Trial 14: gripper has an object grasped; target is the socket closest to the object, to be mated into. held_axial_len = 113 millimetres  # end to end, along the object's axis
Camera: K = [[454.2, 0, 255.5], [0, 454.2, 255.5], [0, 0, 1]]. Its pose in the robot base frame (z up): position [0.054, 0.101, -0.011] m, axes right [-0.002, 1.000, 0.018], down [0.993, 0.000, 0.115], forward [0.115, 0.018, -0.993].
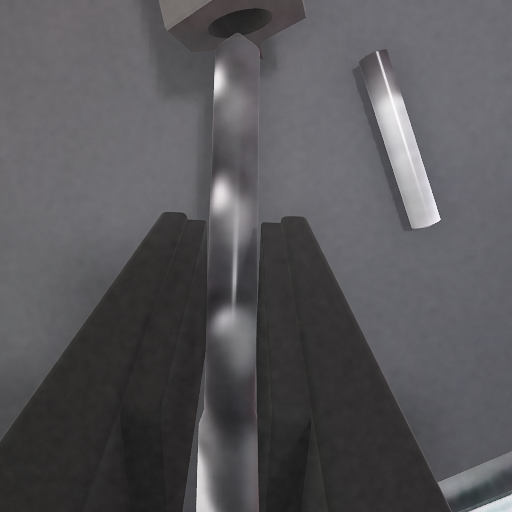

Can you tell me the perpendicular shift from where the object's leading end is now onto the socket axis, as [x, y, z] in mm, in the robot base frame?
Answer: [-0.1, 0.6, 3.0]
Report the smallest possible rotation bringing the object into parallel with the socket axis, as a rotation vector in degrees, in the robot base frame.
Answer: [-3, 13, 13]
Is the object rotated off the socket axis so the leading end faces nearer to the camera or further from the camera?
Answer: further
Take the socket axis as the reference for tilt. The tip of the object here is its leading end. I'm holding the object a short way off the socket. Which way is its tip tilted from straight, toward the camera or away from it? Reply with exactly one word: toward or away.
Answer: away
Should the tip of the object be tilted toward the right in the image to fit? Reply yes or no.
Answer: no
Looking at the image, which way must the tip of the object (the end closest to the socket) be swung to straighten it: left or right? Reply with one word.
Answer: left
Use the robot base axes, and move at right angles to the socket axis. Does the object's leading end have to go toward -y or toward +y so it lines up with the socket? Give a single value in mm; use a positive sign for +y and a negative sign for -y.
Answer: 1
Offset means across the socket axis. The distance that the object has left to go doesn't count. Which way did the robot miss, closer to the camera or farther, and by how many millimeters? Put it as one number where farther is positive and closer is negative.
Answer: +3 mm
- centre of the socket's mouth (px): [240, 23]
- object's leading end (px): [237, 34]
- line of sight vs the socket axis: 70°
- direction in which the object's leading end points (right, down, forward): [0.02, -0.99, 0.11]
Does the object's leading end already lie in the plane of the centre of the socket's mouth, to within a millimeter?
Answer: yes
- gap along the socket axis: 1 mm
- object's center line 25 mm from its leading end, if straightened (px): [267, 172]
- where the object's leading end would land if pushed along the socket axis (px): [237, 31]
